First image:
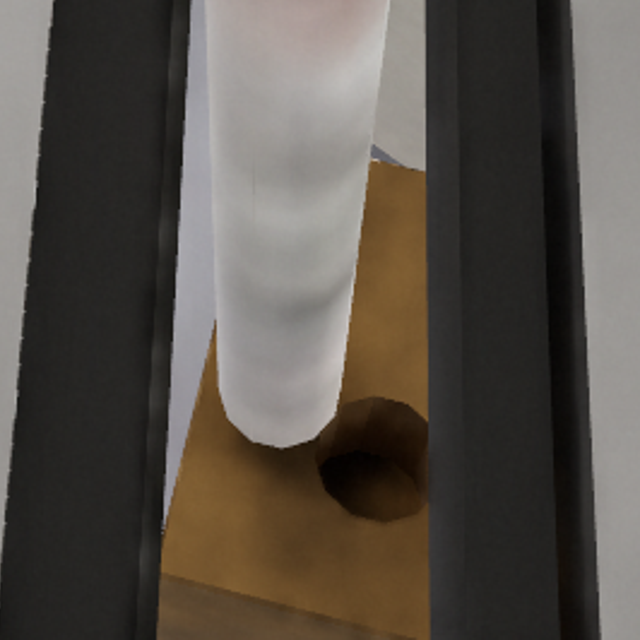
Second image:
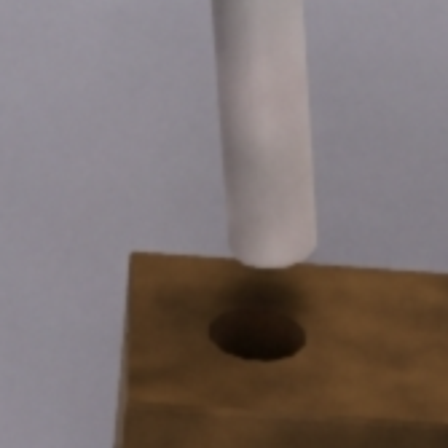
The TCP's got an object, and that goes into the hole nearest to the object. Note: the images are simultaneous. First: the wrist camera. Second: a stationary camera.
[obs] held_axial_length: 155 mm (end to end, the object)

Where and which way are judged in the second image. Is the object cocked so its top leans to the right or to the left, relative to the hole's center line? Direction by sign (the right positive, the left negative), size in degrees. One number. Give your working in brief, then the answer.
Leading end at (273, 253)
10 mm back along its center line: (266, 152)
If it were straight, that would be at (283, 154)
The difference has a component of 17.2 px to the left
At about 11.55 px/mm, that's 17.2 / 11.55 = 1.5 mm
Its top leans asin(1.5 / 10) = 9° that way, so its leading end points to the right
Final answer: -9

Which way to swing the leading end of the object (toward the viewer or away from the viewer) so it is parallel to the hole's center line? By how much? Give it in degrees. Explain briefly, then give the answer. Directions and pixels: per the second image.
Leading end at (273, 253)
10 mm back along its center line: (266, 152)
If it were straight, that would be at (283, 154)
The difference has a component of 2.2 px away from the viewer
At about 5.68 px/mm, that's 2.2 / 5.68 = 0.4 mm
Its top leans asin(0.4 / 10) = 2° that way, so its leading end points toward the viewer
Final answer: away, 2°

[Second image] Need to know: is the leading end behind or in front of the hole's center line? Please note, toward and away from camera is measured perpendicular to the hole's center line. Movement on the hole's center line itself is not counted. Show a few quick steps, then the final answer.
The second image: leading end at (273, 253), hole at (257, 334)
The first image: leading end at (279, 392), hole at (379, 458)
Let g be the gap along the axis, d the offset away from the second image's camera, and s the offset to the right in the second image
s ≈ 0.7 mm
In the second image it looks 7.2 mm out along the axis: 0.85 g + 0.53 d = 7.2
In the first image it looks -7.5 mm across the axis (right is positive): -1.0 d - 0.06 s = -7.5
Solving: g = 3.8 mm, d = 7.5 mm
Final answer: behind
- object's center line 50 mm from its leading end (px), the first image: (291, 131)
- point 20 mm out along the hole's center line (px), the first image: (420, 338)
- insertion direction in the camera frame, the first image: [-0.06, 0.59, 0.80]
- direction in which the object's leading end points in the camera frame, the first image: [0.02, 0.48, 0.87]
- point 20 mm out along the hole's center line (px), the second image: (278, 134)
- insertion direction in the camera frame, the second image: [-0.08, 0.85, 0.51]
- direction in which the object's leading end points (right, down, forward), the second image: [0.06, 0.88, 0.47]
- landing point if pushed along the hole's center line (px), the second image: (269, 290)
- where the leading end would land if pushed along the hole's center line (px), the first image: (274, 414)

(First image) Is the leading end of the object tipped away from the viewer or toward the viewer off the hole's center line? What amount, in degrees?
away, 9°

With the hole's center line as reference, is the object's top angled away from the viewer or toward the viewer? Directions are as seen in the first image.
toward
